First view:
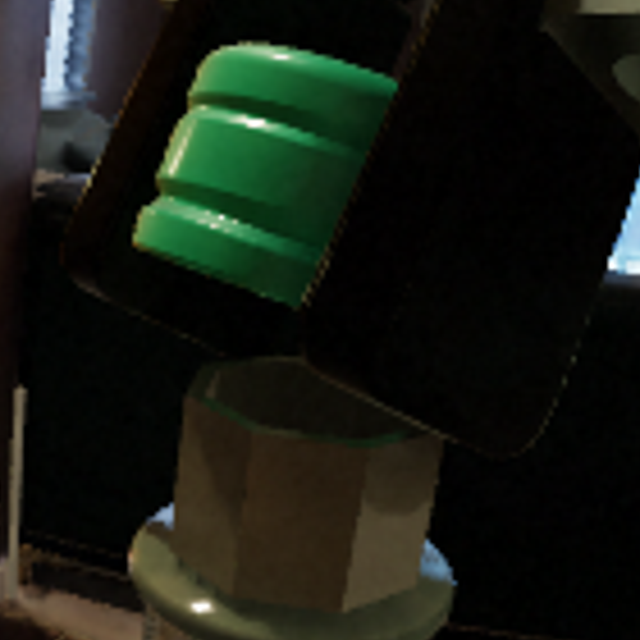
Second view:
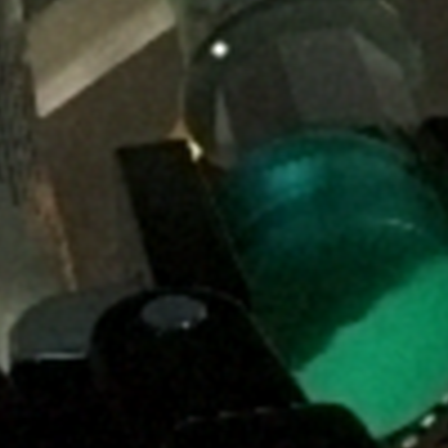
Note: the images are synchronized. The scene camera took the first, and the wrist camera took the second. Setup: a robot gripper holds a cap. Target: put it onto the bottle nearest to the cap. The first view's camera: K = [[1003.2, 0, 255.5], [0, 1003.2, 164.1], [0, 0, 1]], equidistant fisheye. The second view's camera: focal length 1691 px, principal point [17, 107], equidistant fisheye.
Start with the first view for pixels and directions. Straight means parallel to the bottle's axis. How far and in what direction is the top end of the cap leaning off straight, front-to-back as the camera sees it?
14° away from the camera
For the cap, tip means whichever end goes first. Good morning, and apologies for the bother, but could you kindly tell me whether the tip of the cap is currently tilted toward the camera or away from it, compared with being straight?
Toward
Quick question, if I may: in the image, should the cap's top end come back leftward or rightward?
It should come back 13° leftward.
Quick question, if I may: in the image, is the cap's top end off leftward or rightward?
It is off 13° rightward.
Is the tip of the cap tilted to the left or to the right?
The tip is tilted to the left.
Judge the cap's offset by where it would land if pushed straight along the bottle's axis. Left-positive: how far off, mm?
3.4 mm
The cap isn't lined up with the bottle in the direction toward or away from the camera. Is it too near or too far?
Too far
